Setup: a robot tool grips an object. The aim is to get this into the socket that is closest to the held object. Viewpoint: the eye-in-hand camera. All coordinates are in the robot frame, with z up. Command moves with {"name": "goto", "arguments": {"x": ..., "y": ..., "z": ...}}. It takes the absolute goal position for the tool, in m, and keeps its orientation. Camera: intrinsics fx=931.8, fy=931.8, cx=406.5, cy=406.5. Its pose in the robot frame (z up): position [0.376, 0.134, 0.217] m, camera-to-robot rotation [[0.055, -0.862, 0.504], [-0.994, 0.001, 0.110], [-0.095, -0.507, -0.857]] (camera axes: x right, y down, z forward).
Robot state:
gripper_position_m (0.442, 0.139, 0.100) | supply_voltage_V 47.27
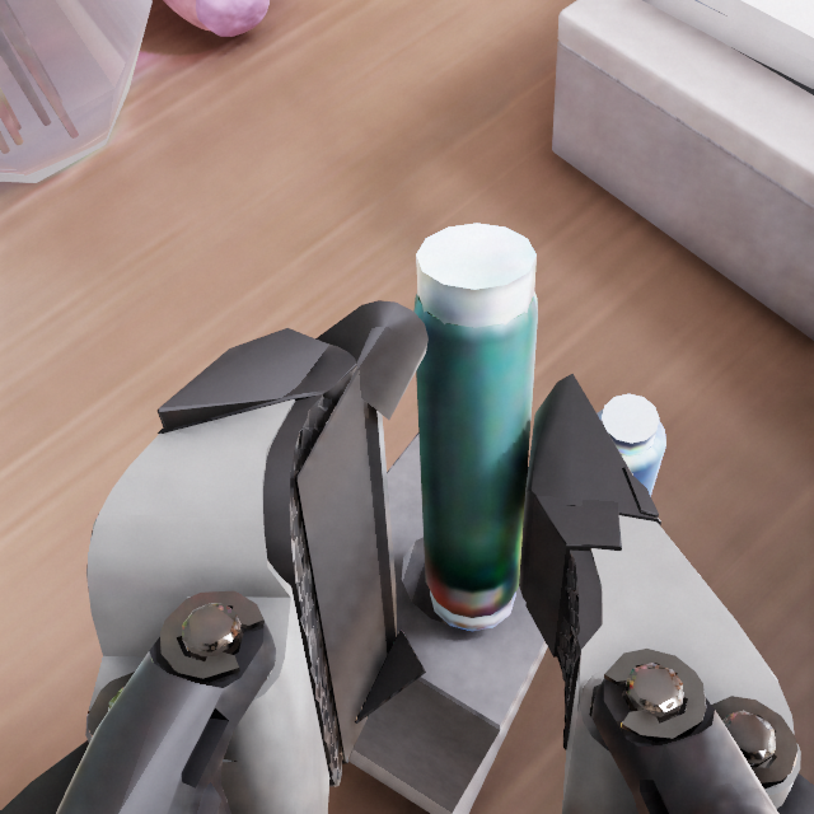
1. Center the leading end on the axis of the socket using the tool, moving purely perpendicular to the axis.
{"name": "goto", "arguments": {"x": 0.447, "y": 0.141, "z": 0.099}}

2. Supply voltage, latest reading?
47.27 V
